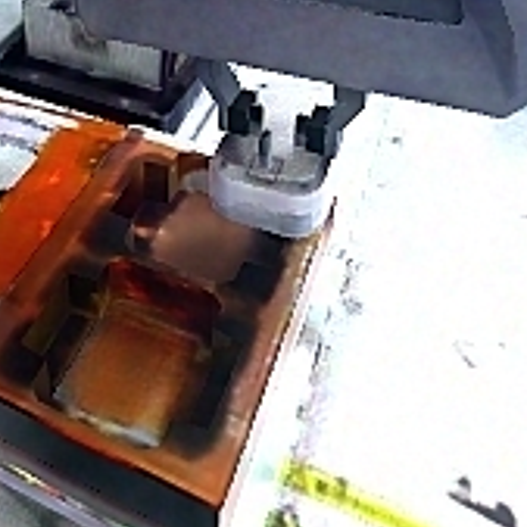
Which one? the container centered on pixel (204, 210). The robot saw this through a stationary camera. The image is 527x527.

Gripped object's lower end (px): (281, 176)
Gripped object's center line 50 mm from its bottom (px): (282, 100)
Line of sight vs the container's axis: 44.5°
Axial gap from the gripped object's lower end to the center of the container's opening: 31.4 mm
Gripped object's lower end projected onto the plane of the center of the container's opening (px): (276, 220)
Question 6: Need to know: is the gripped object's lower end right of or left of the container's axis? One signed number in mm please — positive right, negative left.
38.7
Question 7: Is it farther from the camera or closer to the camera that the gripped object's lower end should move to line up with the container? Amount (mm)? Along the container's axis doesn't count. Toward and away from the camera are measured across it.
Hard to tell from this view: probably between 7.0 mm closer and 3.0 mm farther. A closer look or another angle would help.
